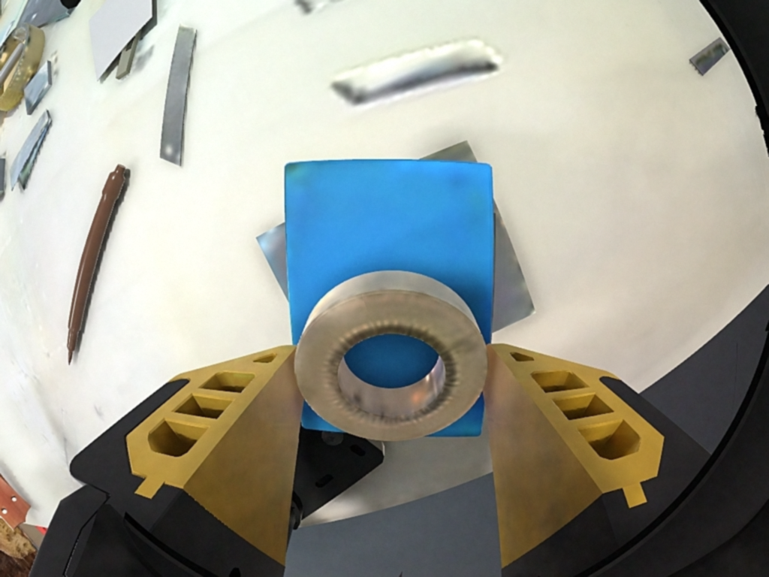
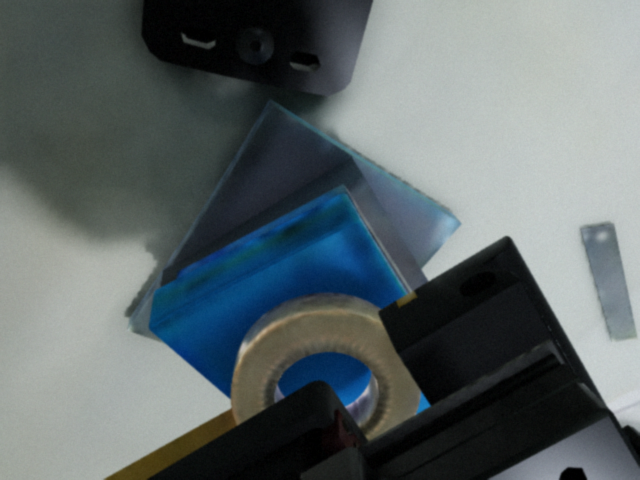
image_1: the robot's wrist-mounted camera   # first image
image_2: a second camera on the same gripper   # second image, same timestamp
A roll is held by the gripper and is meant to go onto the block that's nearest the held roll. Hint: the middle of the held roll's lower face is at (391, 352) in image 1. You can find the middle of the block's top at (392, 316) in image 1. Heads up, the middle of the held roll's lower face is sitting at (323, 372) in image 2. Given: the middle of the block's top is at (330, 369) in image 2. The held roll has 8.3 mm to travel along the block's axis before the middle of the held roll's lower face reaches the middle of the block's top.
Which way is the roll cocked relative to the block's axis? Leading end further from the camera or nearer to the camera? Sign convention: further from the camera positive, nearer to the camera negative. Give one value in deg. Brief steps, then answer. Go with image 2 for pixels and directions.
Leading end at (323, 372)
10 mm back along its center line: (326, 392)
If it were straight, that would be at (330, 397)
The difference has a component of 5.4 px nearer to the camera
At about 2.34 px/mm, that's 5.4 / 2.34 = 2.3 mm
Its tail end leans asin(2.3 / 10) = 13° that way, so its leading end points further from the camera
Answer: 13
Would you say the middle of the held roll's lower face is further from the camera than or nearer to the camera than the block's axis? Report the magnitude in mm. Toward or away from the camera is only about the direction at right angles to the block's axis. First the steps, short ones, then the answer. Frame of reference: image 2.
Image 2: leading end at (323, 372), block at (330, 369)
Image 1: leading end at (391, 352), block at (392, 316)
Let g be the gap along the axis, d the offset away from image 2's camera, and s the offset to the right in image 2
s ≈ -2.3 mm
In image 2 it looks 0.1 mm out along the axis: 0.73 g + 0.68 d + 0.01 s = 0.1
In image 1 it looks 11.0 mm out along the axis: 0.27 g - 0.88 d - 0.38 s = 11.0
Solving: g = 8.5 mm, d = -8.9 mm
Answer: Nearer, 8.9 mm
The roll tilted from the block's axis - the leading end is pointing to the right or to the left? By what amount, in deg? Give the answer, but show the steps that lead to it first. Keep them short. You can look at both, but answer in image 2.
Leading end at (323, 372)
10 mm back along its center line: (326, 392)
If it were straight, that would be at (330, 397)
The difference has a component of 2.4 px to the left
At about 3.48 px/mm, that's 2.4 / 3.48 = 0.7 mm
Its tail end leans asin(0.7 / 10) = 4° that way, so its leading end points to the right
Answer: Right, 4 degrees
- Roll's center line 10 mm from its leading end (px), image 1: (391, 373)
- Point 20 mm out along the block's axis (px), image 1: (394, 336)
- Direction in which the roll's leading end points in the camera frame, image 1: [0.01, -0.43, 0.91]
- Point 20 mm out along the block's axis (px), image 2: (344, 419)
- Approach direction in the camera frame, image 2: [-0.18, -0.51, 0.84]
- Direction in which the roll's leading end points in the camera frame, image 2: [-0.07, -0.33, 0.94]
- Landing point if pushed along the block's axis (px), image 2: (318, 352)
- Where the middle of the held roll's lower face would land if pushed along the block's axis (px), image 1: (390, 342)
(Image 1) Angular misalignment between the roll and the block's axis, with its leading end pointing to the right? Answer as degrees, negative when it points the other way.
1
